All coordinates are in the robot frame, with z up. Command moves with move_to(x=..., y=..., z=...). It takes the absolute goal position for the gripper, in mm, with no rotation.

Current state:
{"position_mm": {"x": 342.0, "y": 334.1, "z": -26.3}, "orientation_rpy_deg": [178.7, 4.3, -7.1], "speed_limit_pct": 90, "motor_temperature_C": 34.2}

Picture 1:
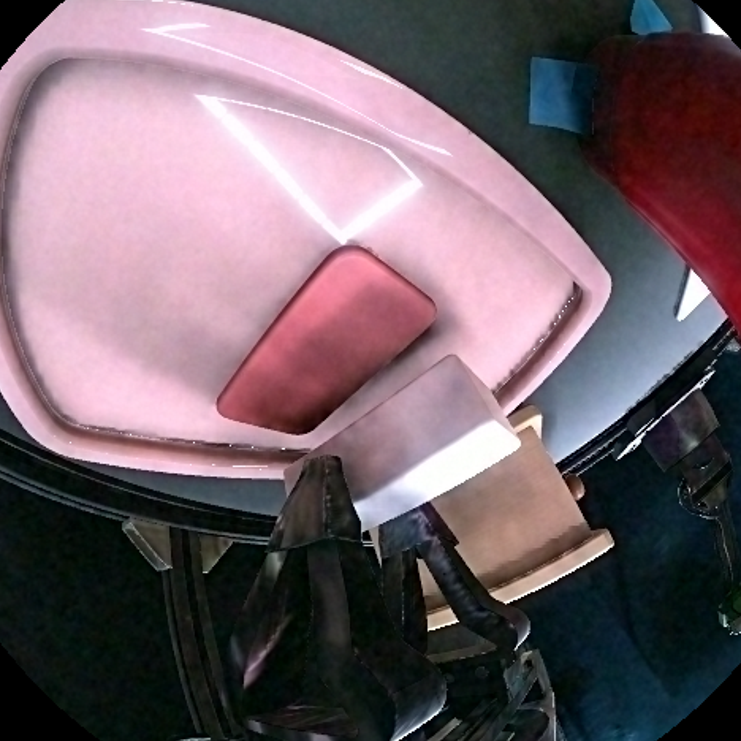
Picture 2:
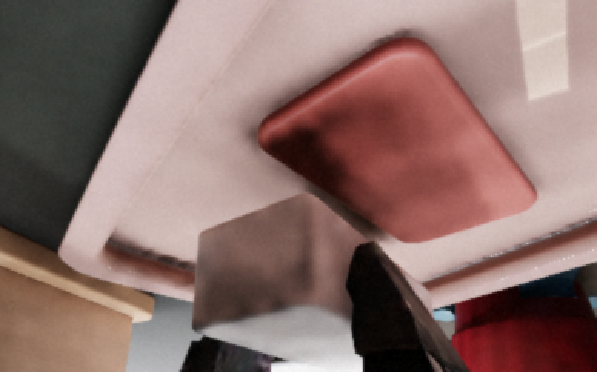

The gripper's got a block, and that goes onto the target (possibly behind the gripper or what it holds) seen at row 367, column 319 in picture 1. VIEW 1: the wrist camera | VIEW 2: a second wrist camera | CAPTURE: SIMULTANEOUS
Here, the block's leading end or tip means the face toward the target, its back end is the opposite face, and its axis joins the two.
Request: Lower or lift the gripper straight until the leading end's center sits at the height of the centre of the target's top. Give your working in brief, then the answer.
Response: Now at {"x": 342.0, "y": 334.1, "z": -26.3}
Move by {"x": 0.0, "y": 0.0, "z": -17.1}
x: 342.0 + 0.0 = 342.0
y: 334.1 + 0.0 = 334.1
z: -26.3 - 17.1 = -43.4
So: move_to(x=342.0, y=334.1, z=-43.4)
